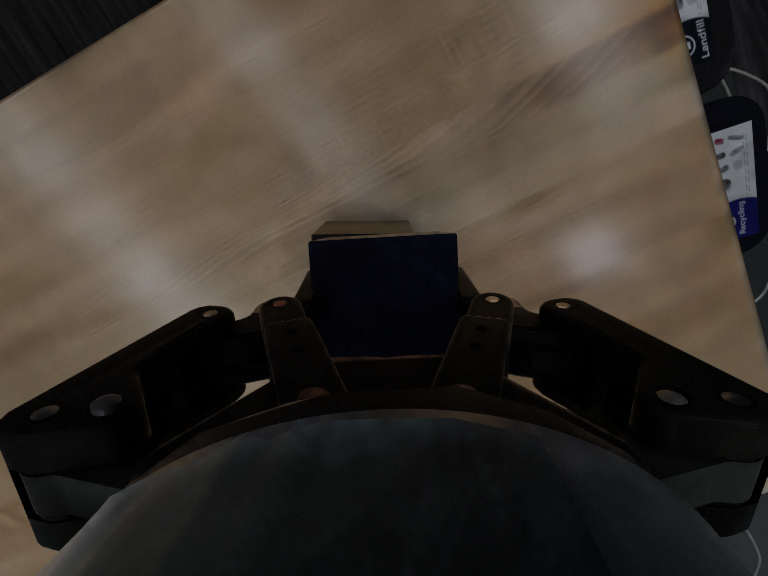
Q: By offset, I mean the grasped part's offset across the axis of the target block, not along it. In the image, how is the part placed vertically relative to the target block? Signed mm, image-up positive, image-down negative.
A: +20.5 mm
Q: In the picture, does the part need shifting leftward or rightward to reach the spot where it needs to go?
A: It needs shifting leftward.
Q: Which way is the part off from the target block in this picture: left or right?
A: right
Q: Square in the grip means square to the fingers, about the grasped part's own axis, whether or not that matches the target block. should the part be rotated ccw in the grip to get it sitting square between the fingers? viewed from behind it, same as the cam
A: no
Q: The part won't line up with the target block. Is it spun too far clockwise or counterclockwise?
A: It's spun 3° too far counterclockwise.
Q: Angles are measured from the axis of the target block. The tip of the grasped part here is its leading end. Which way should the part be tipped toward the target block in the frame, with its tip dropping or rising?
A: rising
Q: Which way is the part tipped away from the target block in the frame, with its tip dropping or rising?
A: dropping
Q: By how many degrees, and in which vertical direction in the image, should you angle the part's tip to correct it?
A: 8° up
